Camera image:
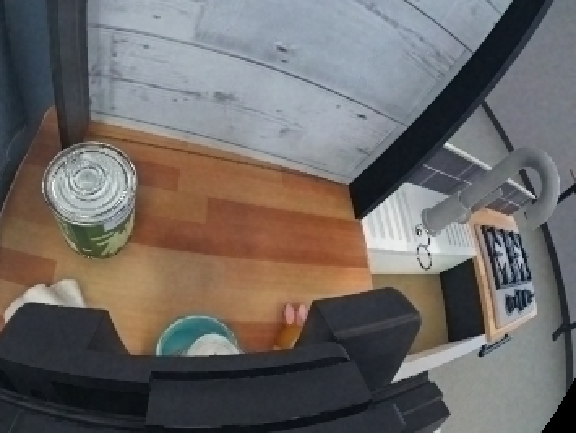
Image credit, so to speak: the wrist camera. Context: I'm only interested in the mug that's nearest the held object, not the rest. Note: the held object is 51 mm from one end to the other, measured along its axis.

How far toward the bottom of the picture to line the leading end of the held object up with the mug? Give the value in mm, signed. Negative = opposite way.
1.1
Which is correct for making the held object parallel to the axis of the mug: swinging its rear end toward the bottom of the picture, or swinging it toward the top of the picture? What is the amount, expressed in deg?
Can't tell exactly from this view: somewhere between 37.0° up and 3.0° down. I'd look again from closer, or from another side.
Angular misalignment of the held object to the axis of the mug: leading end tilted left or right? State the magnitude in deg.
Hard to tell from this view: probably between 9.0° left and 31.0° right. A closer look or another angle would help.
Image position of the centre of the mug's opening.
(199,355)
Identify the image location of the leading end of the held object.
(212,354)
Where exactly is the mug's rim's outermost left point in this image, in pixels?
(158,355)
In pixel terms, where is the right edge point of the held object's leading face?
(234,354)
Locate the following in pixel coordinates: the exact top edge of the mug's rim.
(199,317)
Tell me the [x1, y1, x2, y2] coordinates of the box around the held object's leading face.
[190, 333, 234, 374]
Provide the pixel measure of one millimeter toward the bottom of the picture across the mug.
1.4
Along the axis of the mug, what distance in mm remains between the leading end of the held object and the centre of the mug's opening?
Can't tell exactly from nearly end-on: roughly 0 to 12 mm. A look from the side would help.
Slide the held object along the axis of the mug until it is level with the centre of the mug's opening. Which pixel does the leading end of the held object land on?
(210,354)
